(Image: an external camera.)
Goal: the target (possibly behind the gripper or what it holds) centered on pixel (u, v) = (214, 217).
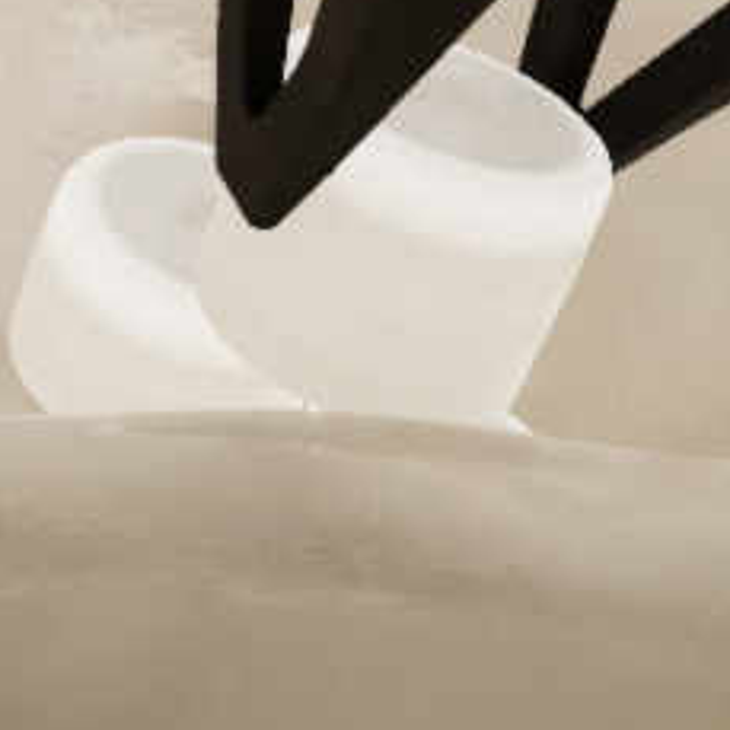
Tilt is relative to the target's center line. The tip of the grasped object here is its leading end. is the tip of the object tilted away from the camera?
no
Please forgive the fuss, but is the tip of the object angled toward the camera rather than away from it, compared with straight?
Yes
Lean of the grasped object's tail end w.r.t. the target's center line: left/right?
Left
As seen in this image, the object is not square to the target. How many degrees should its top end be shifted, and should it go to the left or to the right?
3 degrees, to the right
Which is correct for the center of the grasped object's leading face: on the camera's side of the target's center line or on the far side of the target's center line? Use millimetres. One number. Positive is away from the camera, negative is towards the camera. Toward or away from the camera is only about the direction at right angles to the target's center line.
-14.0
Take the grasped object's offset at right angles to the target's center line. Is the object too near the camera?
Yes
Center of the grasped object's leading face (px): (359, 316)
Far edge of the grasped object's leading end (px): (383, 241)
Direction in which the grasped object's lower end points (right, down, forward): [-0.31, 0.85, 0.43]
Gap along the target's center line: 3.0 mm
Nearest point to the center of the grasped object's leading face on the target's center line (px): (220, 203)
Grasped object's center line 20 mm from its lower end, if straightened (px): (408, 216)
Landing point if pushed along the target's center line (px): (352, 331)
